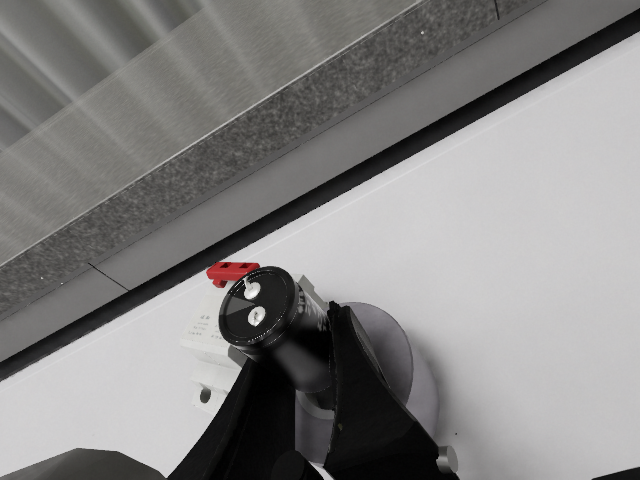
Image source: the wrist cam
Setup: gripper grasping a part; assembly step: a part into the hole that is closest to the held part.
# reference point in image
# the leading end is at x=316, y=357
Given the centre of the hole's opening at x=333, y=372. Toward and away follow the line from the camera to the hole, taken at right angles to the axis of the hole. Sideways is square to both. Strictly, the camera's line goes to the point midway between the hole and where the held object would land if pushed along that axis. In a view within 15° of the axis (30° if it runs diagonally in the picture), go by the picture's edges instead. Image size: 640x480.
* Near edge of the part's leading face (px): x=340, y=378
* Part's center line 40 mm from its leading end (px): x=260, y=308
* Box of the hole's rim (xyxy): [302, 338, 367, 409]
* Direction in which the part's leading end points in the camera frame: [0.43, 0.59, 0.68]
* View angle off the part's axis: 34.9 deg
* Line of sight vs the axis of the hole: 35.7 deg
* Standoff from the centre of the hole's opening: 18 mm
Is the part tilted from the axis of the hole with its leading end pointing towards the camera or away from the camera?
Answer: Away
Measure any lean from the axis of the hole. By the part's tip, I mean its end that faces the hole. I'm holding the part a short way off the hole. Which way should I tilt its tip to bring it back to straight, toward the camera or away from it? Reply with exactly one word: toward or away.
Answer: toward
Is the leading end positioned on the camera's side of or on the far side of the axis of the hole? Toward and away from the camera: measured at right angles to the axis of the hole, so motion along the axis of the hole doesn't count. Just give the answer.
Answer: Camera's side
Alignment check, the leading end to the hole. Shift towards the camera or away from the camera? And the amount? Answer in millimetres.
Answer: Away, 2 mm
